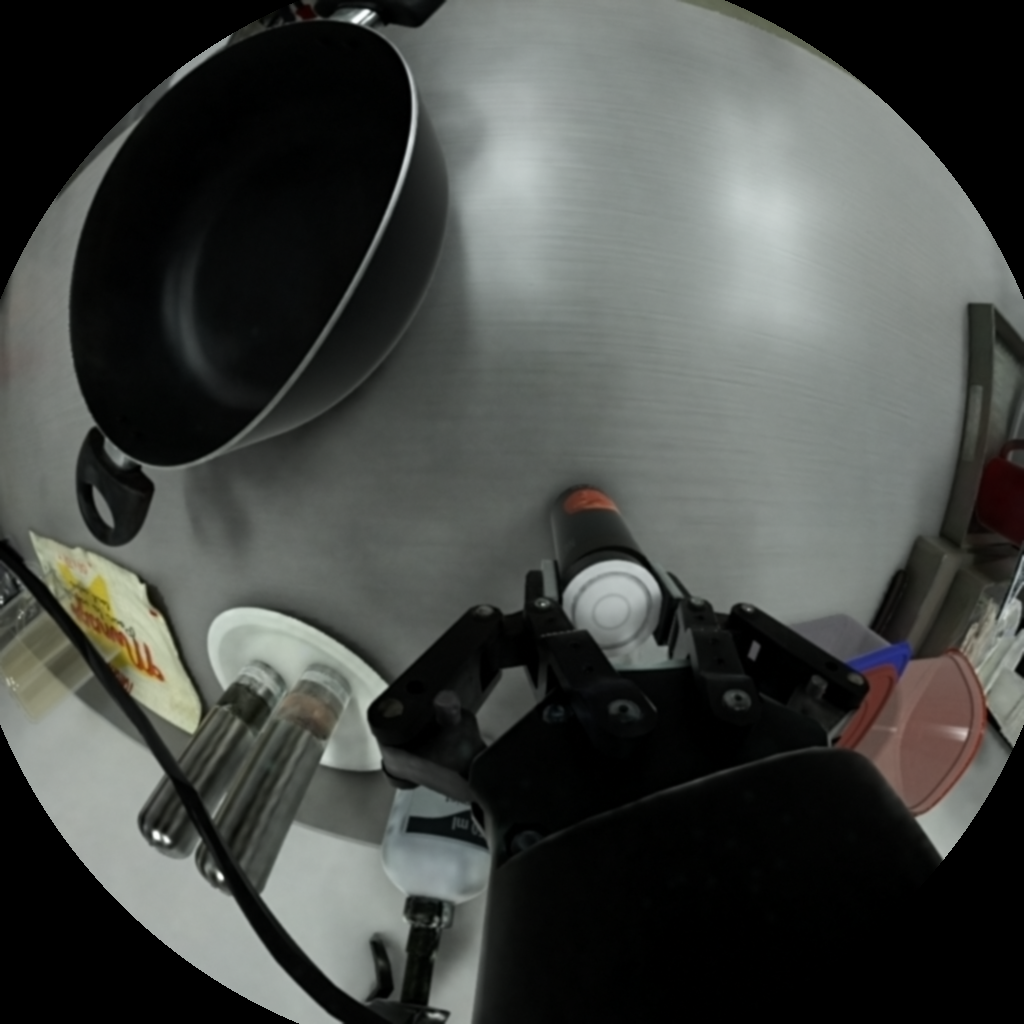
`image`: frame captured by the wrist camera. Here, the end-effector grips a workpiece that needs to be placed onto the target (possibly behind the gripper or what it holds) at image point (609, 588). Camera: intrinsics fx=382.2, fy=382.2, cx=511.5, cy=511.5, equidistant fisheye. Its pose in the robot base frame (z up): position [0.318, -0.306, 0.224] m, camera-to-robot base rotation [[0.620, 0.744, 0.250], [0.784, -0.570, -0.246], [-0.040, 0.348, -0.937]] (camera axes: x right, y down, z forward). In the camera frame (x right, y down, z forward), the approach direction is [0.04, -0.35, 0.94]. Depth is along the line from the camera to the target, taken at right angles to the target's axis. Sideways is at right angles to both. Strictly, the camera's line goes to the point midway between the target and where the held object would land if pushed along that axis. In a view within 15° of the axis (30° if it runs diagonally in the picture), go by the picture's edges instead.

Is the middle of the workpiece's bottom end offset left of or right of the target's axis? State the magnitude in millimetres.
Left, 3.0 mm
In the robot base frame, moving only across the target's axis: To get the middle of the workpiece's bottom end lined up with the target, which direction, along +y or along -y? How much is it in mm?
+y, 2.8 mm
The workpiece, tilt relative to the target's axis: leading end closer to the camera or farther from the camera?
Farther
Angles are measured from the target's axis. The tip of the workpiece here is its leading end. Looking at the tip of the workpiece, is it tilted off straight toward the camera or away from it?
Away
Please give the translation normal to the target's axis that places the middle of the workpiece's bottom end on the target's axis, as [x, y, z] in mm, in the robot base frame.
[1.2, 2.8, 0.0]
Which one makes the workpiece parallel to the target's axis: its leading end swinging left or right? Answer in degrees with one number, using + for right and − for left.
+4
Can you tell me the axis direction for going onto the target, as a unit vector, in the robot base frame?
[0.00, 0.00, -1.00]
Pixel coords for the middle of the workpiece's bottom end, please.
(605, 599)
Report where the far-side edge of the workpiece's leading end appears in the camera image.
(618, 639)
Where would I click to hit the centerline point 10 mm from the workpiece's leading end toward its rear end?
(610, 609)
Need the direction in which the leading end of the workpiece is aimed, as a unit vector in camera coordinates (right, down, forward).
[0.03, -0.17, 0.99]
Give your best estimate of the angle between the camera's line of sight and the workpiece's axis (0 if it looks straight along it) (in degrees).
26 degrees
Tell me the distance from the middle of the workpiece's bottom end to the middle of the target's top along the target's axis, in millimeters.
6.6 mm
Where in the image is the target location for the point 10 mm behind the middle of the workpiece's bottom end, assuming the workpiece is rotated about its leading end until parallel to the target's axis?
(609, 613)
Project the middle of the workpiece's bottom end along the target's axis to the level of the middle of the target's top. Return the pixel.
(602, 590)
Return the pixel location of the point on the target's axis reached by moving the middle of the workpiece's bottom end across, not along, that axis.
(612, 597)
